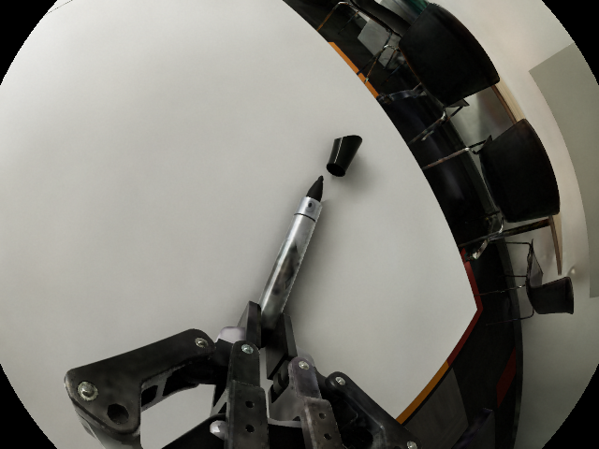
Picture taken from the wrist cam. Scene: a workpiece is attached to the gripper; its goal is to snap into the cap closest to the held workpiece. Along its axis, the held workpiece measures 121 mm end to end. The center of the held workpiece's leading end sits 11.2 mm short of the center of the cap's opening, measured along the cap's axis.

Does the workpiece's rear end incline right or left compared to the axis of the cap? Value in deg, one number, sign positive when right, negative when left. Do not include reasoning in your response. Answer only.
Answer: +5
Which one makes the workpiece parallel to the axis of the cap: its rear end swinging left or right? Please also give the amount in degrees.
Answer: 5 degrees left
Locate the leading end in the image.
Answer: [322, 175]
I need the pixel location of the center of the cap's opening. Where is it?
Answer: [335, 169]
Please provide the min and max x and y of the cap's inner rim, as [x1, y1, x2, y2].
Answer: [327, 163, 344, 175]
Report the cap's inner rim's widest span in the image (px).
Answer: 18
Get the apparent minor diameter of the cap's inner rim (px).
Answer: 10
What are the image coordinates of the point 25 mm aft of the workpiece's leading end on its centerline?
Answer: [310, 204]
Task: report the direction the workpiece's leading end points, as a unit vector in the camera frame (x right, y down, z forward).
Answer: [0.35, -0.88, 0.33]
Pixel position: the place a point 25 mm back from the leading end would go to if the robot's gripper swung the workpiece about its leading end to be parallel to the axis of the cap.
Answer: [307, 203]
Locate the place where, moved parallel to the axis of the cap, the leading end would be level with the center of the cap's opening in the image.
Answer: [327, 164]
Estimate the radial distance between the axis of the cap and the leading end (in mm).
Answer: 7
